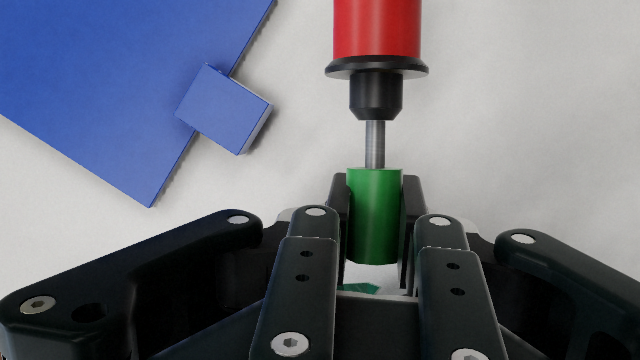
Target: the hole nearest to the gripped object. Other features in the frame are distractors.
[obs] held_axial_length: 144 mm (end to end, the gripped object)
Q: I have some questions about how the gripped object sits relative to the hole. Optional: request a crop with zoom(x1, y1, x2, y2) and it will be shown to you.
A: zoom(250, 60, 540, 350)
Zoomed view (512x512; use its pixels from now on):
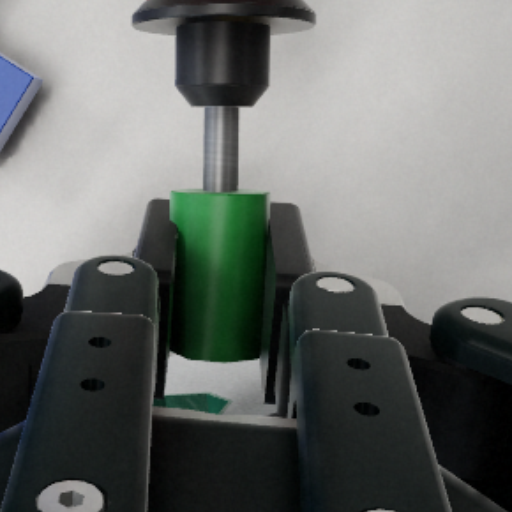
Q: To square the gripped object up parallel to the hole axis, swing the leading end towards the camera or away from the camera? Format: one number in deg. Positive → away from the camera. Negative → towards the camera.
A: -1
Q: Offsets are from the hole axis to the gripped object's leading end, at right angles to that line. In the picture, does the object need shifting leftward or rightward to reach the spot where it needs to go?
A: It needs shifting leftward.
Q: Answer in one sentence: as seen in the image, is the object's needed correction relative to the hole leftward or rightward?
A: Its needed correction is leftward.
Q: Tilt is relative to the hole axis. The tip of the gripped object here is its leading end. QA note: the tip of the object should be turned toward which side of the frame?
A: Right
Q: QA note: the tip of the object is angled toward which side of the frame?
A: Left
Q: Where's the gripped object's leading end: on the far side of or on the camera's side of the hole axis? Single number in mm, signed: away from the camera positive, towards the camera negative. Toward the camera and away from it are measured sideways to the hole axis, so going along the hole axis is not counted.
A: -4.6
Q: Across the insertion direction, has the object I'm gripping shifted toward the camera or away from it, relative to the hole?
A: It has shifted toward the camera.
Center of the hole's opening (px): [169, 411]
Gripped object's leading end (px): [218, 351]
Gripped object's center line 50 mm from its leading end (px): [222, 61]
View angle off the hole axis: 74°
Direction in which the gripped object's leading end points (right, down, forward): [-0.01, 1.00, 0.08]
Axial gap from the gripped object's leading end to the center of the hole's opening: 10.5 mm
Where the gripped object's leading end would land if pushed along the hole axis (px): [227, 410]
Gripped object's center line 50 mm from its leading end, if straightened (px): [174, 65]
